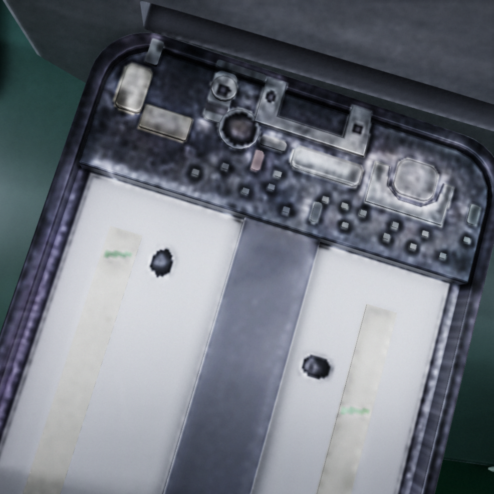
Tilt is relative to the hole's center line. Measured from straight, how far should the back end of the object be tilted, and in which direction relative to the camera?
4°, away from the camera
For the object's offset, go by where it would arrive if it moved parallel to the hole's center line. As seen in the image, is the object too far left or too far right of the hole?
Too far left
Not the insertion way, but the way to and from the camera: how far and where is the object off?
1.4 mm too far from the camera
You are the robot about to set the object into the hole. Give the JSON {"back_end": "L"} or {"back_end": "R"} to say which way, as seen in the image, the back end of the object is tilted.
{"back_end": "L"}
